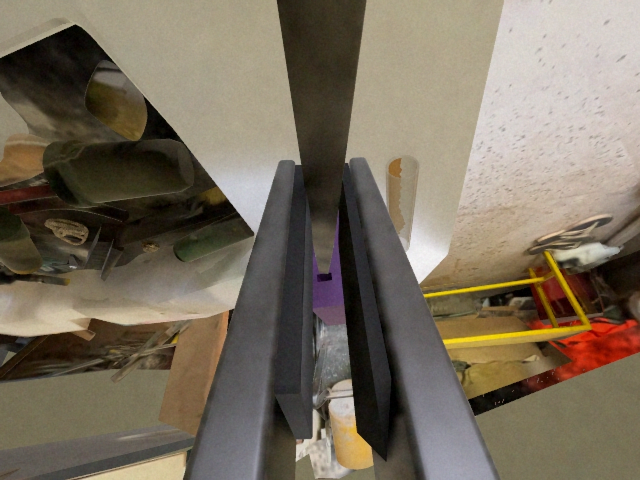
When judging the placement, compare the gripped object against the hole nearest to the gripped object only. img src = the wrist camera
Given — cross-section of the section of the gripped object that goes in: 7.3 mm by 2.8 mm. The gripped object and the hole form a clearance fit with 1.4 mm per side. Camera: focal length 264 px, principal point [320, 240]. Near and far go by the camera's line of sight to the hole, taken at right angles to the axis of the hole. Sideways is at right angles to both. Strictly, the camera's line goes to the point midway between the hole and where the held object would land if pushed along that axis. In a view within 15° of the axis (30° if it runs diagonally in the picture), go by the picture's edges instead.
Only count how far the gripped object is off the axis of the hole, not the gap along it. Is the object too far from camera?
No
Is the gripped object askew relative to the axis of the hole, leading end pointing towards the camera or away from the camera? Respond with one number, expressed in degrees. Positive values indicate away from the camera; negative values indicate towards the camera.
18
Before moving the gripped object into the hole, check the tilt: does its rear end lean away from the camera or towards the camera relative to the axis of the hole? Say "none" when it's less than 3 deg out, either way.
Towards
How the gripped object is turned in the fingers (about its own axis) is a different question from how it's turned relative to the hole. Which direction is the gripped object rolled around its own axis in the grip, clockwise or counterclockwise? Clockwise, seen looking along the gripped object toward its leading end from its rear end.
Clockwise
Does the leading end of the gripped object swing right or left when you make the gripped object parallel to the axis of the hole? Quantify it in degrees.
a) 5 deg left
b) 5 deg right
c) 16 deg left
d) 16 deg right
b
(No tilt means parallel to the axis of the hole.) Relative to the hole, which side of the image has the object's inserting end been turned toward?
Left
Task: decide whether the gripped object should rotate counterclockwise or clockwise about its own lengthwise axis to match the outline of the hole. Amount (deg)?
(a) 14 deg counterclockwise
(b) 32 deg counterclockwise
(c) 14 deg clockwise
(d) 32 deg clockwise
a
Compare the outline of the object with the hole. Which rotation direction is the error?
Clockwise
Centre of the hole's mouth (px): [324, 277]
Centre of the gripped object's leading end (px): [323, 271]
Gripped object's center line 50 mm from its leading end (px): [323, 252]
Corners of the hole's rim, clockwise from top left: [316, 274], [331, 272], [332, 280], [317, 282]
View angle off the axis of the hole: 25 deg
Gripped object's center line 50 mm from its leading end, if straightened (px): [299, 231]
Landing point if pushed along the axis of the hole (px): [327, 277]
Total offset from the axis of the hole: 2.1 mm
